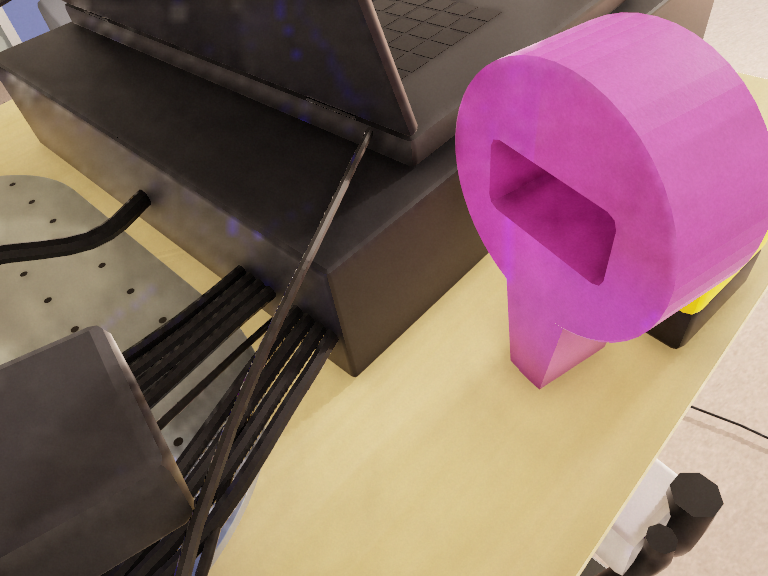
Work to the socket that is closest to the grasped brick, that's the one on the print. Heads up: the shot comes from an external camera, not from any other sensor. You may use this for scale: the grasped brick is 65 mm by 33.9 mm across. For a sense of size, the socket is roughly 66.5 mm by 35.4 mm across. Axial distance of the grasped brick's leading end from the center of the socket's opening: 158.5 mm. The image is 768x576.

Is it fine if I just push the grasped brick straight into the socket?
Not yet. Swing the grasped brick's back end 6.4° away from the camera, pivoting on its leading end. Shift the grasped brick 2 mm down in the image. Then guide it straight in.

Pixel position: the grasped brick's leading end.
(150, 413)

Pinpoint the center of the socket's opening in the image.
(544, 210)

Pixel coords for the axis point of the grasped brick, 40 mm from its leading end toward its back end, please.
(12, 483)

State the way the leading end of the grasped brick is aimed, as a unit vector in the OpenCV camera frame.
[0.82, -0.42, 0.39]

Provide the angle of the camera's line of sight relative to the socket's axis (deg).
56.1°

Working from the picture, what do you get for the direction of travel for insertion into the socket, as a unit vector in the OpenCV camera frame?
[0.85, -0.45, 0.29]

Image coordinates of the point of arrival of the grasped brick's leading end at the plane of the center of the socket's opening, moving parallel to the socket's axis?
(541, 205)

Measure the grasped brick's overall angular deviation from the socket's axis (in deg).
6.5°
